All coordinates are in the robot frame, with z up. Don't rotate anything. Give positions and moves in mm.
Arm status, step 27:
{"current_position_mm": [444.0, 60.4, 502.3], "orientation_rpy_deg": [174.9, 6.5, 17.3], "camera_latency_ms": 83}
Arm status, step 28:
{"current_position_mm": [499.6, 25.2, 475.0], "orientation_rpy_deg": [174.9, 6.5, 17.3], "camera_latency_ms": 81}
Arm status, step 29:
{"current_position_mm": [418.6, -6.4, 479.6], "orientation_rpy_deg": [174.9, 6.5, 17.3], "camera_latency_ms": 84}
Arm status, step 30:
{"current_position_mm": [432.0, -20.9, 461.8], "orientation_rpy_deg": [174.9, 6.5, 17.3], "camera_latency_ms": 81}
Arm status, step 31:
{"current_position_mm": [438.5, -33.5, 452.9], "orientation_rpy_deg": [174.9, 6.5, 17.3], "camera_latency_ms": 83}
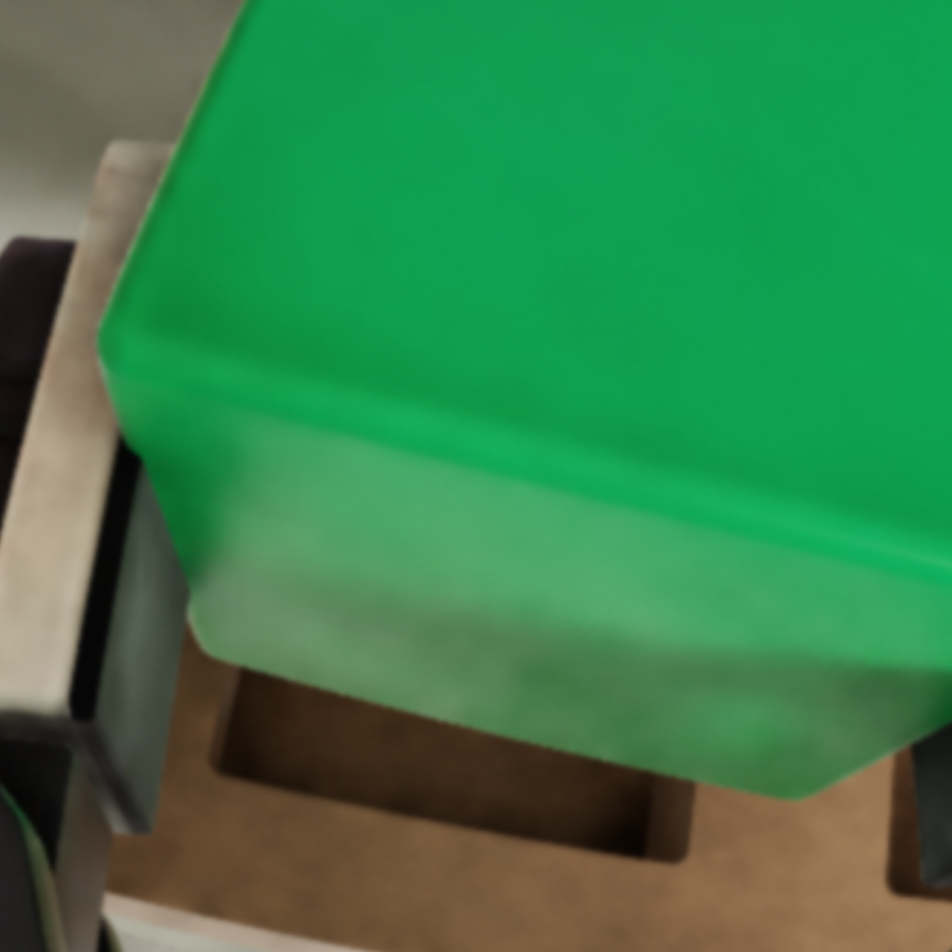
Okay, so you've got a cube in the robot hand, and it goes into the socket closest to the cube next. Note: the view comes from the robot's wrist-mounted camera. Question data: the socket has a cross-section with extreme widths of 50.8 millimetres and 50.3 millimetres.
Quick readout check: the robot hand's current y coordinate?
-33.5 mm
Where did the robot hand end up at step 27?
[444.0, 60.4, 502.3]
